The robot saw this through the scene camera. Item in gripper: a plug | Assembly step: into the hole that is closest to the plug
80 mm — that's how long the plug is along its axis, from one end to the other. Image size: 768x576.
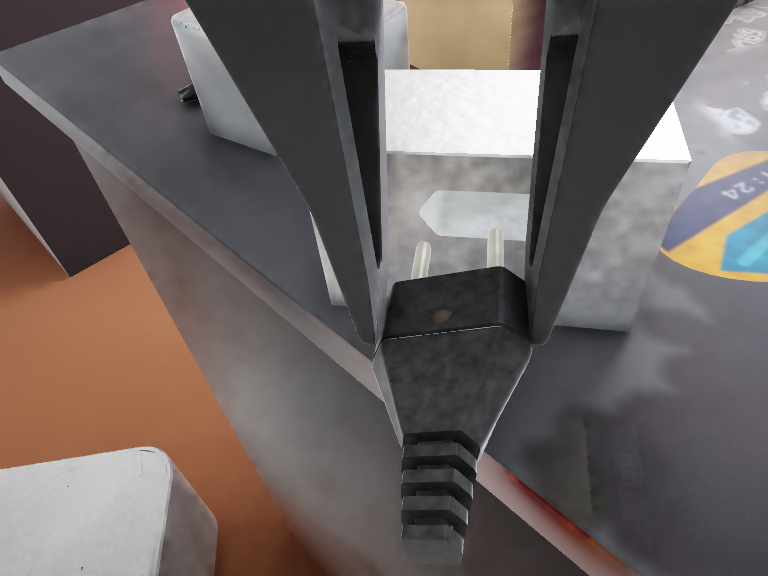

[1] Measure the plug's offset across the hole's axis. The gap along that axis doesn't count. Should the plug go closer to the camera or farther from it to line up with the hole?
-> Closer
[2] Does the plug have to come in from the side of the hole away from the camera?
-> Yes
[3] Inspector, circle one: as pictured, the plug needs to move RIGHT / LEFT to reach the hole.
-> Right
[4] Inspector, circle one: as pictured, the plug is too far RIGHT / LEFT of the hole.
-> Left
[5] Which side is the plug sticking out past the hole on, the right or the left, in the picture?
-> left
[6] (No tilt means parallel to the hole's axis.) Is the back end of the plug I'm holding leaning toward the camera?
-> Yes.
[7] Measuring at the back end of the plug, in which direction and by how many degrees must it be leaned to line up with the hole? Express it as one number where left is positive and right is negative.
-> +3°
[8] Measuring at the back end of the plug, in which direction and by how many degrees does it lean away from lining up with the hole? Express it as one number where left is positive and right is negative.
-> -3°
